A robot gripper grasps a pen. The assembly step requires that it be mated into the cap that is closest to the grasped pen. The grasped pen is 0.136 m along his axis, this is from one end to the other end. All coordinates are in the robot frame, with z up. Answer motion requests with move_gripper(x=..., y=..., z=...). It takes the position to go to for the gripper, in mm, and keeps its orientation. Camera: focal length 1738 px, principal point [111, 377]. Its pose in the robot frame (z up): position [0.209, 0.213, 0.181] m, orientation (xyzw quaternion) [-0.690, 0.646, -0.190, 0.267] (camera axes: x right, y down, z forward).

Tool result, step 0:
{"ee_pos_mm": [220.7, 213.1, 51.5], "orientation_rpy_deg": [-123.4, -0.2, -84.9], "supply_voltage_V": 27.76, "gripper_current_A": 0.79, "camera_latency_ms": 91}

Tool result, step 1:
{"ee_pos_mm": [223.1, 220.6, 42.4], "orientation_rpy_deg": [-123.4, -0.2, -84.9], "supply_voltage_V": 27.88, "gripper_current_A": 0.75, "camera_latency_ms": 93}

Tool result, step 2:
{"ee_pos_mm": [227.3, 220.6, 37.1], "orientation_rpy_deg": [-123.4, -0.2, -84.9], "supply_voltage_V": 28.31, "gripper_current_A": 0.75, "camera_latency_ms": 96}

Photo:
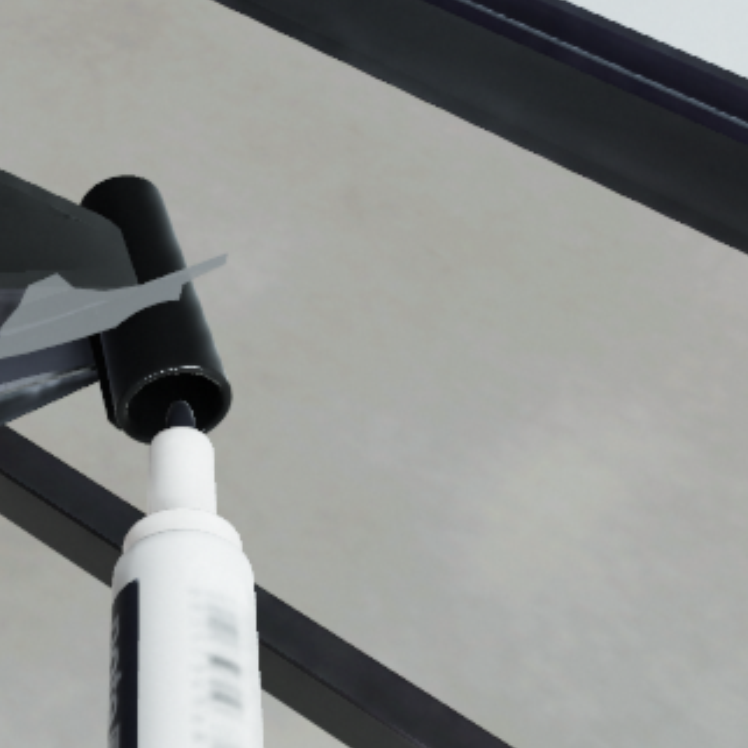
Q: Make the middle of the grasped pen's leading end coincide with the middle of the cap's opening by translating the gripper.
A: move_gripper(x=230.0, y=221.6, z=32.5)
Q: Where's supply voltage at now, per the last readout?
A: 28.31 V
